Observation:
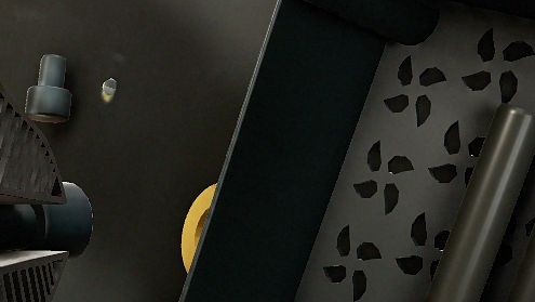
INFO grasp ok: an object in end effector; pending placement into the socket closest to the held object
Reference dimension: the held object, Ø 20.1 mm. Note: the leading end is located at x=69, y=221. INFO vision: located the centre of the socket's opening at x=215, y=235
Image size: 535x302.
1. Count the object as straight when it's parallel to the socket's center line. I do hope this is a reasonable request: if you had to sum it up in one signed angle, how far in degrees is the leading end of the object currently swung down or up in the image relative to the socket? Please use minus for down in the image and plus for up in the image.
+10.3°

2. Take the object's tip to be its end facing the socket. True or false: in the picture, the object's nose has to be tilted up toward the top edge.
False

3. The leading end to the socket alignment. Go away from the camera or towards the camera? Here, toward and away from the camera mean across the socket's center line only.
Away

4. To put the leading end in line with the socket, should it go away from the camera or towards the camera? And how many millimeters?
11 mm away

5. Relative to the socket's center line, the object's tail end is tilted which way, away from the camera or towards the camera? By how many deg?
7.9° towards

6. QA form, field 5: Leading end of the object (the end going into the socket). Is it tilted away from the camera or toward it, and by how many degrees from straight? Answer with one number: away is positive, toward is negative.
7.9°

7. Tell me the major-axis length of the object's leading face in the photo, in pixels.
78

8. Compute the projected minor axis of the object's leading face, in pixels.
50

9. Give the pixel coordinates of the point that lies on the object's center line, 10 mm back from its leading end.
x=36, y=223

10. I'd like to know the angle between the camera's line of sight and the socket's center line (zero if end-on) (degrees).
49.5

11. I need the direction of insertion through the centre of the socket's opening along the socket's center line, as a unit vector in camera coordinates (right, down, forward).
[0.63, 0.24, 0.74]

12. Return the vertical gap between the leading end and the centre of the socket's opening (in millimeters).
59

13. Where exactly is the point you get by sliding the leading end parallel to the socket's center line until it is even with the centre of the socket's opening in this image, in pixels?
x=235, y=244

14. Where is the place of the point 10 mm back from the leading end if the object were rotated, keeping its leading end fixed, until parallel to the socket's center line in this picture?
x=34, y=216

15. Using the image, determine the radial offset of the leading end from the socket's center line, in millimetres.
11
